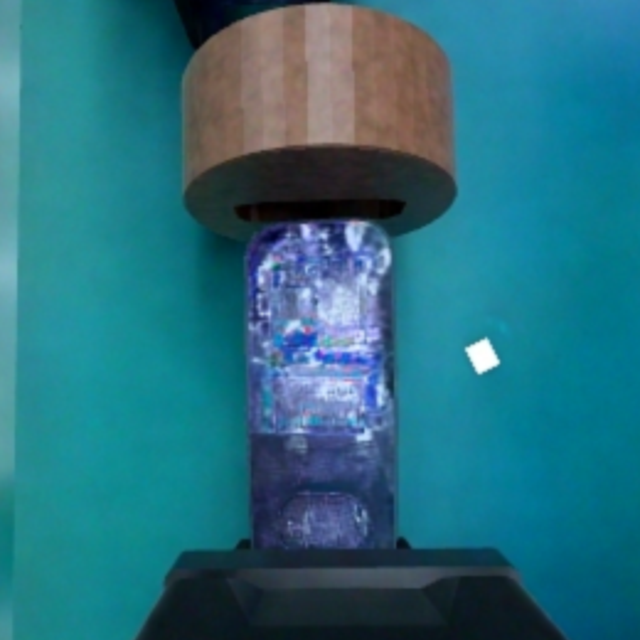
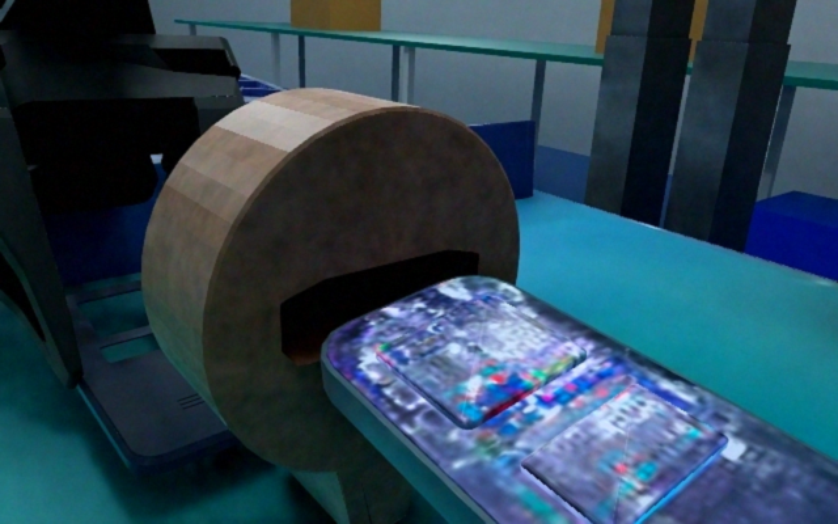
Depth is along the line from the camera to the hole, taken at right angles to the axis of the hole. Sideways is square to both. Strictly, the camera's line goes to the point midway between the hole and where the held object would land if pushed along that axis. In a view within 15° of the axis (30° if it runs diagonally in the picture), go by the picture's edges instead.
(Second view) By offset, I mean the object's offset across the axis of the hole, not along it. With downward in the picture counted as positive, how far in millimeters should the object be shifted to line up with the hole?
-2.0 mm

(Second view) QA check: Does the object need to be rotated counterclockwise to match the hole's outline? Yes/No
No

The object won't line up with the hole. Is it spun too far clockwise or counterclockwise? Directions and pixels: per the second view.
It's spun 8° too far counterclockwise.

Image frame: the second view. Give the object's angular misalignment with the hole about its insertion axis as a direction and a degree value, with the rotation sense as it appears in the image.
anticlockwise 8 deg

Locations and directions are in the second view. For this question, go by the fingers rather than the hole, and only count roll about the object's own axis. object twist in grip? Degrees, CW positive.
-9°

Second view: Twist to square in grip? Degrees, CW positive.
+9°

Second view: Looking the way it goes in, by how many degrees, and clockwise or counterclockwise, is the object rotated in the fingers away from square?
It's rotated 9° counterclockwise away from square.

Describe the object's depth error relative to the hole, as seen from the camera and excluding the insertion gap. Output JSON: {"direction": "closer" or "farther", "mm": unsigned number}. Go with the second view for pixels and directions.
{"direction": "farther", "mm": 1.2}

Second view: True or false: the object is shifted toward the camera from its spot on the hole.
False

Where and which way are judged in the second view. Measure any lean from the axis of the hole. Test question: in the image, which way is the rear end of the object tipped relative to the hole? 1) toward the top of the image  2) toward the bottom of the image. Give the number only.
2

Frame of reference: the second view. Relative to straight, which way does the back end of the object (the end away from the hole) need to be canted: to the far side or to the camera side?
Camera side

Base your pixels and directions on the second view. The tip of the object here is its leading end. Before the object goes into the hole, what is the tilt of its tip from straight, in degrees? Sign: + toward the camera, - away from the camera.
+2°
